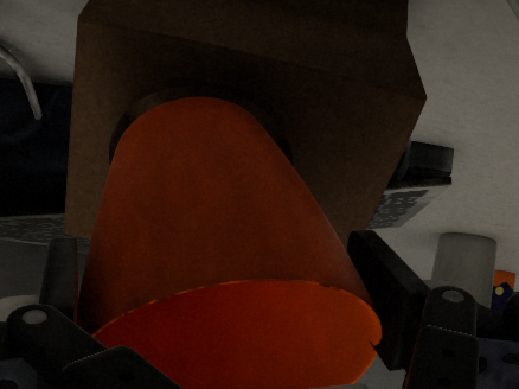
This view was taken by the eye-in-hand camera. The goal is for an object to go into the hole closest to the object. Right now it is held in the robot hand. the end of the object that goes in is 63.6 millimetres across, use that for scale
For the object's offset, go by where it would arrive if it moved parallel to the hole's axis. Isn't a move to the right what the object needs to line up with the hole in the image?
Yes
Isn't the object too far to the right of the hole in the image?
No
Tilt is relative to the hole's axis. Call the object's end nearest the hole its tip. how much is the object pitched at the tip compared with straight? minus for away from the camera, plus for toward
+2°
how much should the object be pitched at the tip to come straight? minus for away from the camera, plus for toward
-2°
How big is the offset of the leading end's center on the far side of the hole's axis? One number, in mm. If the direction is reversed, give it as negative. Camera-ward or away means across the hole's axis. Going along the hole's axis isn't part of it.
-8.6
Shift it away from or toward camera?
Away
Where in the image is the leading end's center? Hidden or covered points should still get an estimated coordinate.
(191, 157)
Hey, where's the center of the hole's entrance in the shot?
(199, 166)
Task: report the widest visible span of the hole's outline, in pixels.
186 px
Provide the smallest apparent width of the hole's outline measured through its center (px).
145 px
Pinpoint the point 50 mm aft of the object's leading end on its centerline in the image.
(213, 280)
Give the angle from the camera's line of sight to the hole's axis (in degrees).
39 degrees
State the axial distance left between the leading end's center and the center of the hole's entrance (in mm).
7.0 mm
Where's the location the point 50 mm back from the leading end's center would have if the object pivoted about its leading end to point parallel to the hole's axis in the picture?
(165, 271)
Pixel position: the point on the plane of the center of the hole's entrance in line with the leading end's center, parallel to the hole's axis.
(194, 145)
